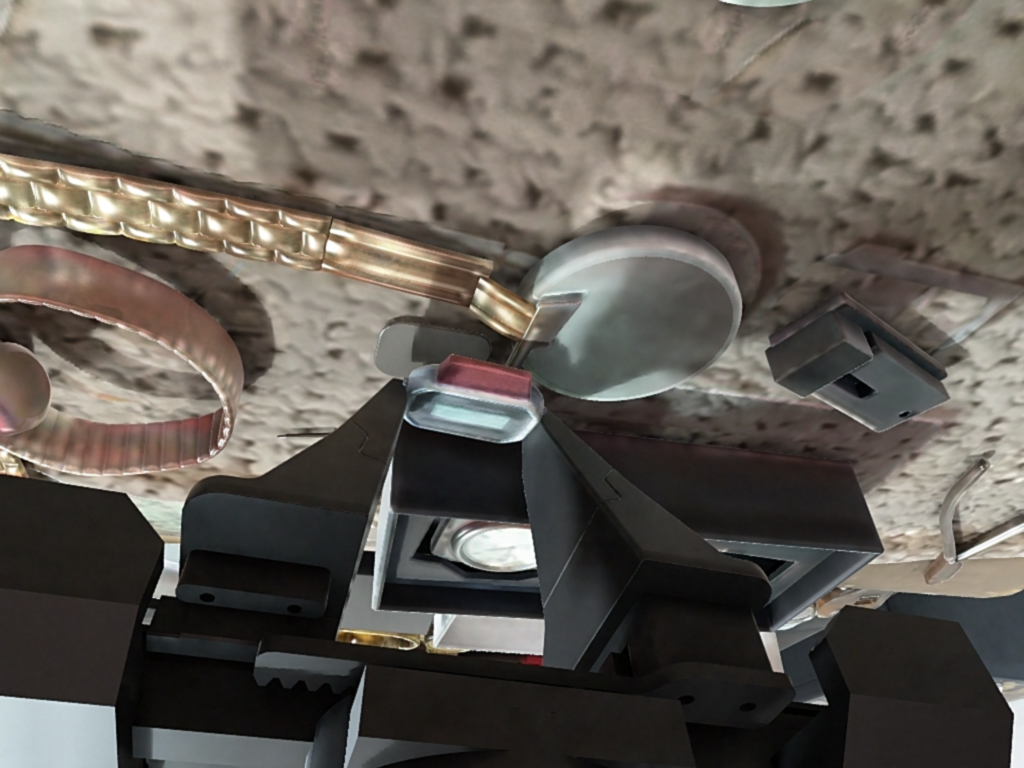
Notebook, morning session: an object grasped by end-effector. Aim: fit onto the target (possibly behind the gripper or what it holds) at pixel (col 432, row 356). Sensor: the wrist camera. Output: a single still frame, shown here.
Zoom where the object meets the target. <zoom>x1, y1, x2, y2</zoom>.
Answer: <zoom>280, 220, 620, 560</zoom>
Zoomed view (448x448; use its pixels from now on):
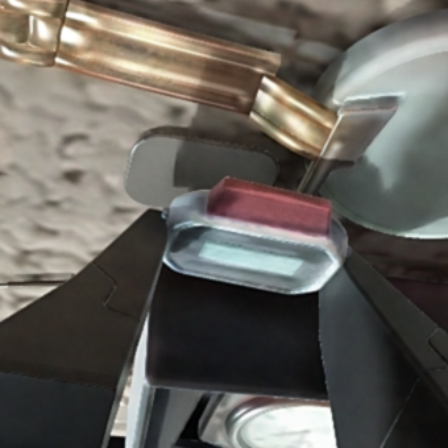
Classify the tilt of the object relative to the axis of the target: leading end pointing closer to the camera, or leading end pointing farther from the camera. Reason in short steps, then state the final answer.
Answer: Leading end at (254, 227)
10 mm back along its center line: (248, 273)
If it were straight, that would be at (254, 268)
The difference has a component of 6.1 px farther from the camera
At about 2.93 px/mm, that's 6.1 / 2.93 = 2.1 mm
Its tail end leans asin(2.1 / 10) = 12° that way, so its leading end points closer to the camera
So: closer
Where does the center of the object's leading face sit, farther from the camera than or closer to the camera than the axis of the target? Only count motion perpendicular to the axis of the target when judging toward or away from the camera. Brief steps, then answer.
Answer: Leading end at (254, 227), target at (201, 179)
Gap along the axis ≈ 10.2 mm
Pushed straight on, it lands at (253, 187)
Its miss has a component of 7.5 px farther from the camera
Scale that way ≈ 3.13 px/mm
Offset = 7.5 / 3.13 = 2.4 mm
So: farther
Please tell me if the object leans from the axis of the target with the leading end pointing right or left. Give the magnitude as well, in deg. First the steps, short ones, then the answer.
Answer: Leading end at (254, 227)
10 mm back along its center line: (248, 273)
If it were straight, that would be at (254, 268)
The difference has a component of 6.5 px left
At about 5.17 px/mm, that's 6.5 / 5.17 = 1.3 mm
Its tail end leans asin(1.3 / 10) = 7° that way, so its leading end points right
So: right, 7°
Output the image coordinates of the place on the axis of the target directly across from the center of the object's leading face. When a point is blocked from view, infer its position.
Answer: (200, 219)
